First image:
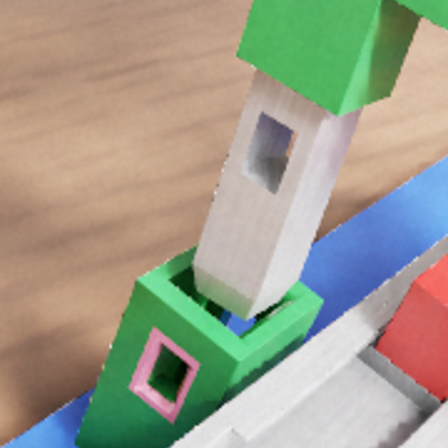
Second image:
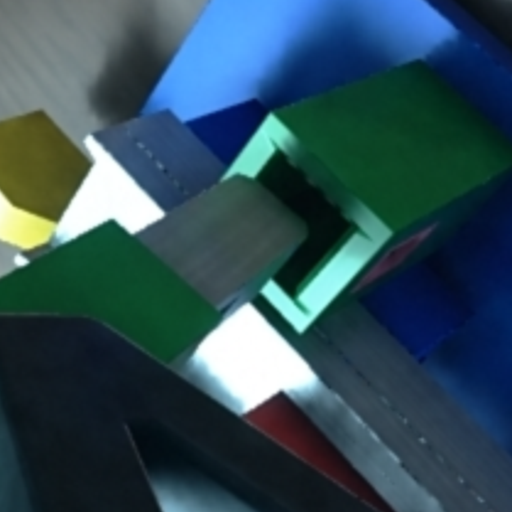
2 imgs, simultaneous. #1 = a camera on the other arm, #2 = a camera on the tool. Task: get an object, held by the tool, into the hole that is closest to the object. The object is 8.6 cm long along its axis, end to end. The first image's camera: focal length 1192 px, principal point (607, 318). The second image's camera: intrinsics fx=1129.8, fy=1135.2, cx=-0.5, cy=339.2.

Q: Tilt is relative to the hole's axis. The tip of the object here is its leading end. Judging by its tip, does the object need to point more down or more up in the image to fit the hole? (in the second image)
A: down
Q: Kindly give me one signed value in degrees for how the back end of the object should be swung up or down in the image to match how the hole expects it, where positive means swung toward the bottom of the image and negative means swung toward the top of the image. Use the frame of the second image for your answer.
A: -4°
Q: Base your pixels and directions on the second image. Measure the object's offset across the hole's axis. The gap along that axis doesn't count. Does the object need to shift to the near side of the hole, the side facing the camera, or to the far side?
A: near
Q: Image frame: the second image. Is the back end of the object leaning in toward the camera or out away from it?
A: toward
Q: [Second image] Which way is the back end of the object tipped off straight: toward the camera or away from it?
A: The back end is tipped toward the camera.
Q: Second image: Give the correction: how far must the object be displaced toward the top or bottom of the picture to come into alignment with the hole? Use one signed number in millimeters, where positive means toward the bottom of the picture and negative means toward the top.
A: +1.7 mm
